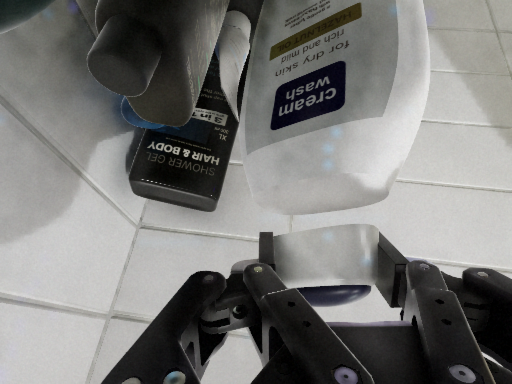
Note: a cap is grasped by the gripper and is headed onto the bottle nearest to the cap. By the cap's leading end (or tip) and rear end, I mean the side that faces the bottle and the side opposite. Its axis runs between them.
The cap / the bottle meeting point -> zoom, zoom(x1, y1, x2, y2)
zoom(160, 134, 410, 384)
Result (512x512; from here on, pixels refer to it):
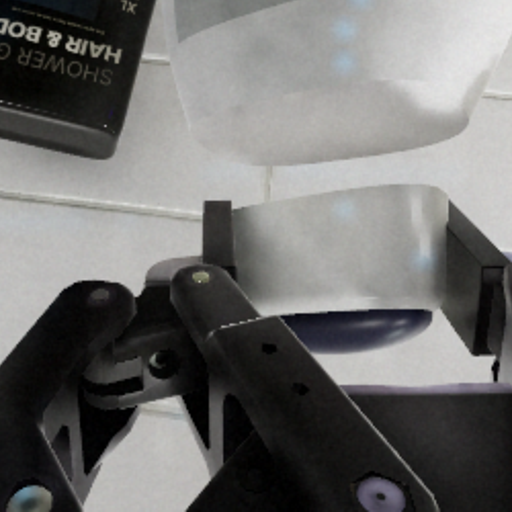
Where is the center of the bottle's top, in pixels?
[318, 130]
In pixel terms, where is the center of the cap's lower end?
[324, 209]
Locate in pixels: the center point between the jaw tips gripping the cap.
[320, 231]
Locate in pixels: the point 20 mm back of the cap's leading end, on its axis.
[331, 290]
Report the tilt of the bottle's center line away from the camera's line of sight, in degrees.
63
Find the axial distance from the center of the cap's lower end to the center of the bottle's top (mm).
6.7
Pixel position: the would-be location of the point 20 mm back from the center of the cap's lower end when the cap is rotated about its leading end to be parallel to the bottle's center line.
[321, 288]
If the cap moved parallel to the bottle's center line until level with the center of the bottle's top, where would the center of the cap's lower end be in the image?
[325, 185]
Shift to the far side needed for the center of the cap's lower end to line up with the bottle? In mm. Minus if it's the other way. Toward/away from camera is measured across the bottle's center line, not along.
-31.7
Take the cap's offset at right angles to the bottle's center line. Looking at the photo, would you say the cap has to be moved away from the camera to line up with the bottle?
No
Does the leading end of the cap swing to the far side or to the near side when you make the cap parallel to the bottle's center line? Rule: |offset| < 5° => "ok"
far side
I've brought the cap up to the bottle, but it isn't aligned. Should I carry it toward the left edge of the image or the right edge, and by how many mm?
The left edge, 2.3 mm
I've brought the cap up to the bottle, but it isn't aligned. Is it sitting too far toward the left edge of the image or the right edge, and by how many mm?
The right edge, 2.3 mm
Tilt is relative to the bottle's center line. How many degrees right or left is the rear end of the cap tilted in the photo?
7° right.
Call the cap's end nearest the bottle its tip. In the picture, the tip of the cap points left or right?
left
